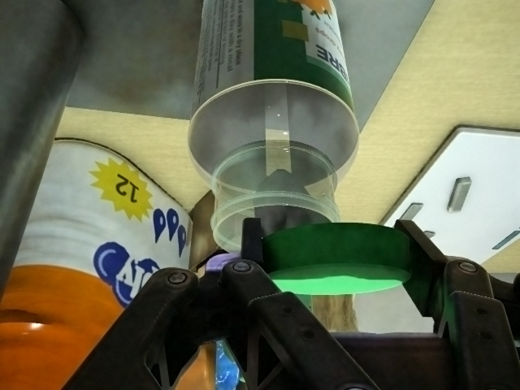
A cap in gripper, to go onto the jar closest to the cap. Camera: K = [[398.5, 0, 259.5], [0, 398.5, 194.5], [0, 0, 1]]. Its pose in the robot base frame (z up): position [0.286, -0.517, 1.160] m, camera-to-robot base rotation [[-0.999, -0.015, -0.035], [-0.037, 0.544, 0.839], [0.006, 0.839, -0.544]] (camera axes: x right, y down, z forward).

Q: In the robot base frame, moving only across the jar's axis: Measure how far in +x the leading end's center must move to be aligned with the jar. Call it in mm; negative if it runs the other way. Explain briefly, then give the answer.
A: Move right ≈ -22.0 mm, along [-0.99, -0.16, 0.00]
Move away from the camera ≈ 0.7 mm, along [-0.16, 0.99, 0.00]
x: -22.0 × -0.99 + 0.7 × -0.16 = 21.7 mm
Answer: 21.7
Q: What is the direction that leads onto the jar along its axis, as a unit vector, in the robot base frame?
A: [0.00, 0.00, -1.00]
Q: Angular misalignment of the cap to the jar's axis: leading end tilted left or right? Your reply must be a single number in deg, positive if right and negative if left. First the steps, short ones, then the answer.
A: Leading end at (330, 247)
10 mm back along its center line: (332, 272)
If it were straight, that would be at (333, 271)
The difference has a component of 0.7 px left
At about 2.62 px/mm, that's 0.7 / 2.62 = 0.3 mm
Its back end leans asin(0.3 / 10) = 2° that way, so its leading end points right
Answer: 2
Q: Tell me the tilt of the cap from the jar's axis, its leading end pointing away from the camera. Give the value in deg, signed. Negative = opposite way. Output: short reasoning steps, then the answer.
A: Leading end at (330, 247)
10 mm back along its center line: (332, 272)
If it were straight, that would be at (333, 271)
The difference has a component of 1.6 px away from the camera
At about 0.98 px/mm, that's 1.6 / 0.98 = 1.6 mm
Its back end leans asin(1.6 / 10) = 9° that way, so its leading end points towards the camera
Answer: -9
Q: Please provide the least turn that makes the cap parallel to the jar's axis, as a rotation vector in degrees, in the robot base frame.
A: [9, 0, 0]
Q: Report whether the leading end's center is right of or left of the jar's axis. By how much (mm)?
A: 22.0 mm right
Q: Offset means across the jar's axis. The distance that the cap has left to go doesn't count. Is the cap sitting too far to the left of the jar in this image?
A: No
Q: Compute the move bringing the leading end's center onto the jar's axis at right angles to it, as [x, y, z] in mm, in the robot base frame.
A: [21.6, 4.2, 0.0]
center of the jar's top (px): (275, 236)
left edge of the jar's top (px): (213, 240)
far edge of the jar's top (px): (280, 261)
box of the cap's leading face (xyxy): [256, 222, 409, 265]
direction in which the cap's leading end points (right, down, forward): [0.00, -0.92, 0.40]
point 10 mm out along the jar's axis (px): (276, 258)
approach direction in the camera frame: [-0.01, -0.84, 0.54]
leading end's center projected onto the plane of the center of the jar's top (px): (329, 232)
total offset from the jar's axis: 22.0 mm
